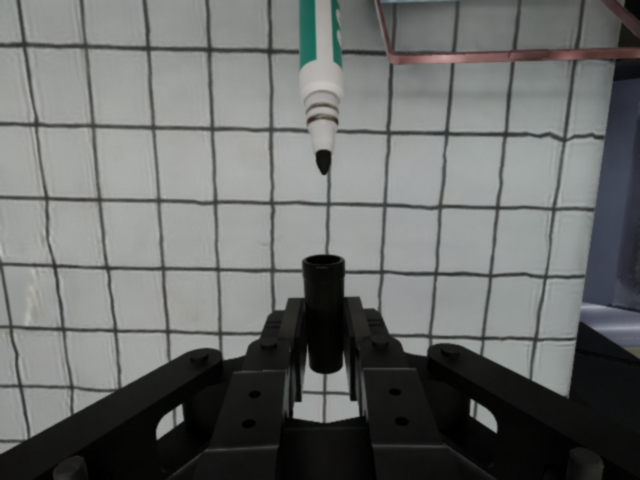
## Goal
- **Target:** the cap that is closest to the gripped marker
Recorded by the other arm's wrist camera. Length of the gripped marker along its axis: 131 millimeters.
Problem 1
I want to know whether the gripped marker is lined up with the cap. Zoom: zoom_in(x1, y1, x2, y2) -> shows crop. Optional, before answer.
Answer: zoom_in(190, 60, 420, 290)
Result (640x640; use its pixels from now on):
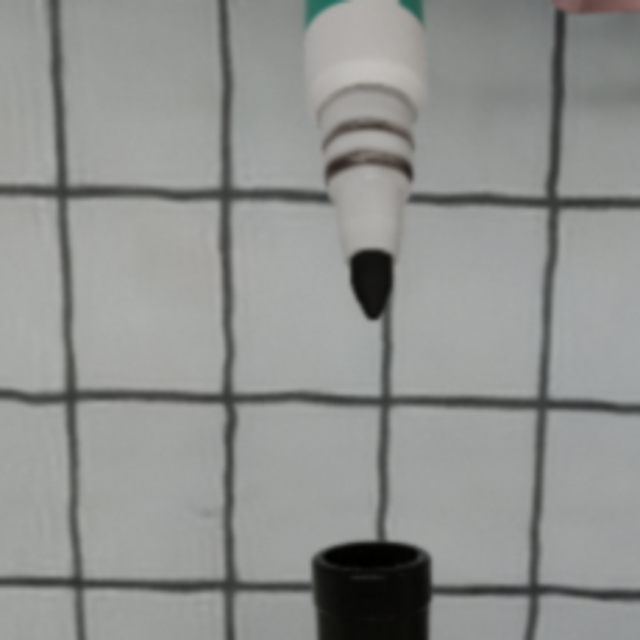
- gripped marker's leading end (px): [373, 318]
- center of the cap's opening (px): [371, 555]
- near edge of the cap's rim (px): [371, 569]
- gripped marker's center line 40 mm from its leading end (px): [364, 47]
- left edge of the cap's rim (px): [323, 556]
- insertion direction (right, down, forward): [0.03, 0.97, 0.22]
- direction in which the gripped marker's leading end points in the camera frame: [0.02, 0.95, -0.30]
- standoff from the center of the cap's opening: 32 mm
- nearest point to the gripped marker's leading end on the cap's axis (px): [365, 316]
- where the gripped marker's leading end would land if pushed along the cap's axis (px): [378, 564]
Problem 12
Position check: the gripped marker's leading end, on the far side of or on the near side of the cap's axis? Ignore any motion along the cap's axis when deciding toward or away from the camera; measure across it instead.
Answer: near side
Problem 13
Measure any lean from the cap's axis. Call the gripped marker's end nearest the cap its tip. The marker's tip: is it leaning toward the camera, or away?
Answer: toward
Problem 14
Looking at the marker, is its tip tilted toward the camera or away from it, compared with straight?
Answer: toward
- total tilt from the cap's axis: 30 deg
